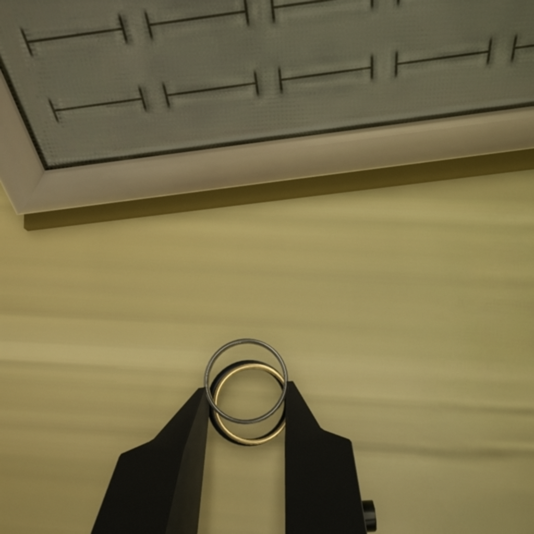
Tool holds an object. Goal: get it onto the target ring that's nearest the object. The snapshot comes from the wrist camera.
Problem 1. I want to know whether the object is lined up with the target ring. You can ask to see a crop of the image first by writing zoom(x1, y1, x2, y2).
zoom(140, 280, 360, 500)
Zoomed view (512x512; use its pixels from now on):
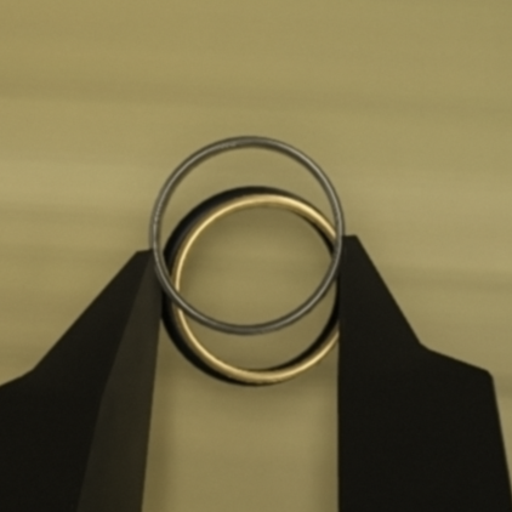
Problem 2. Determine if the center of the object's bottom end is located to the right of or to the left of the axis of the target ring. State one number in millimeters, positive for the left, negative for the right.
+0.4
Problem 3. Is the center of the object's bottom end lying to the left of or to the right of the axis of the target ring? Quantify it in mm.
0.4 mm left
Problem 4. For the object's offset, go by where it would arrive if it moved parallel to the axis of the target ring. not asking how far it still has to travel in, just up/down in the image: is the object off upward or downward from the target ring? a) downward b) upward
b
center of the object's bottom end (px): [248, 235]
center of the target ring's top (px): [262, 286]
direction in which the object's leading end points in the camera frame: [0.07, 0.31, 0.95]
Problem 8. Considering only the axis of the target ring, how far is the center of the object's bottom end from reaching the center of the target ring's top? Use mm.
Unclear when looking along the axis: about 0 to 15 mm. A look from the side would help.
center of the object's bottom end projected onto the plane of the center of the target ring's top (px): [258, 247]
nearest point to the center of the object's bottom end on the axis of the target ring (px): [252, 277]
